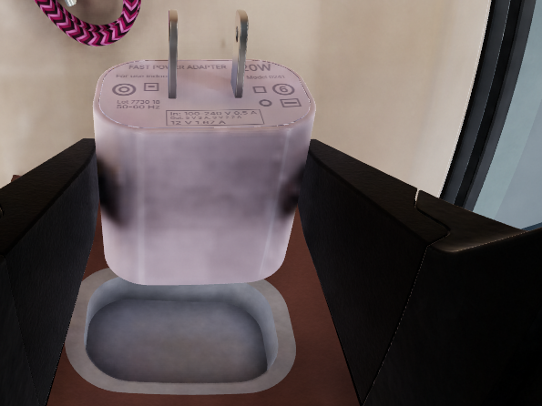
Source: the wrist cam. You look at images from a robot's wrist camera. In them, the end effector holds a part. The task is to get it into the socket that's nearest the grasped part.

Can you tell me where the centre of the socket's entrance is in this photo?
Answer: (182, 326)
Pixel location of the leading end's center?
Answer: (194, 241)
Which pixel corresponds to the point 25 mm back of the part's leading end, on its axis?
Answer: (200, 162)
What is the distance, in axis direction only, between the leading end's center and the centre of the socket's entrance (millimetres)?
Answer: 21
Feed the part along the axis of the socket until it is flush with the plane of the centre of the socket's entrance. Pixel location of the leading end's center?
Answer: (184, 291)
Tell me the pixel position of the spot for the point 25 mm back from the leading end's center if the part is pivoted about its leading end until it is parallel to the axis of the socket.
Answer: (209, 163)
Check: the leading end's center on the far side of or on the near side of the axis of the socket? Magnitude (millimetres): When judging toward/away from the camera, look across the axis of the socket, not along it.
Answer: 12 mm to the far side
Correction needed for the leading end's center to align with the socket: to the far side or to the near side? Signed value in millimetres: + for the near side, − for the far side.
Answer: +12
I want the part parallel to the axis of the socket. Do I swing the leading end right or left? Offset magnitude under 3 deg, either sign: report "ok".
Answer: left
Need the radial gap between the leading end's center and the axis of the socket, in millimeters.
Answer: 12
